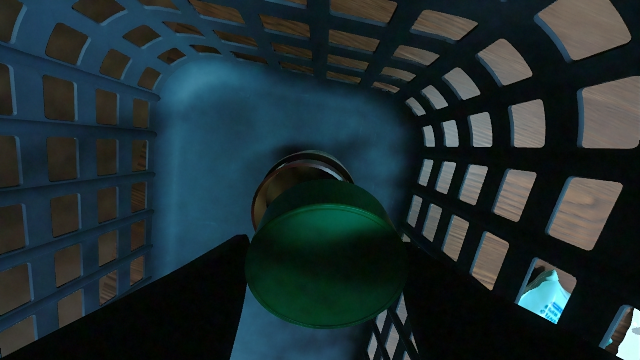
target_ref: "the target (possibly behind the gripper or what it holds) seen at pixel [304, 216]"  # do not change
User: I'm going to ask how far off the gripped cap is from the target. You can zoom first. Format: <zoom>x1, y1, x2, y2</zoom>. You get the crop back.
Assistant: <zoom>240, 30, 500, 290</zoom>
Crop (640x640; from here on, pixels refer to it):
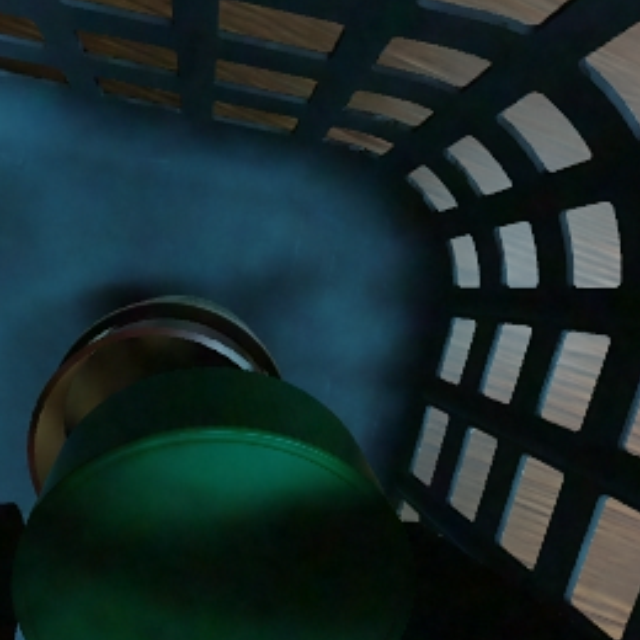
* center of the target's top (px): [157, 458]
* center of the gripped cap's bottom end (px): [209, 516]
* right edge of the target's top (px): [289, 476]
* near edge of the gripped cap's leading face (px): [235, 367]
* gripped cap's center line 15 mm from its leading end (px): [211, 570]
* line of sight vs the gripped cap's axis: 38°
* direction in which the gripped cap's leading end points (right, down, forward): [0.00, -0.36, 0.93]
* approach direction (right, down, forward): [0.03, -0.19, 0.98]
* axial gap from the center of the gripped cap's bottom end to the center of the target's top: 8.0 mm
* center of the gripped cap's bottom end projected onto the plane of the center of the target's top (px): [209, 499]

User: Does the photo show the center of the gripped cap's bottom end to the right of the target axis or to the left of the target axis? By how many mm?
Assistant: 12.8 mm right

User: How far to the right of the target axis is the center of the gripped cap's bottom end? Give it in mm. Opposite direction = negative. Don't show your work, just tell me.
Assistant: +12.8

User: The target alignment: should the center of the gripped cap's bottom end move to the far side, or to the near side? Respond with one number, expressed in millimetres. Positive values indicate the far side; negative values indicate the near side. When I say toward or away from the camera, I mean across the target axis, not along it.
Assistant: -8.1

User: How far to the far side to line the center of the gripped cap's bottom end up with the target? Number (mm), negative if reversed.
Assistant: -8.1

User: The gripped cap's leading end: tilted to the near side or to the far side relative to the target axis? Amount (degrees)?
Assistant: 10° to the near side
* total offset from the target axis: 15.1 mm
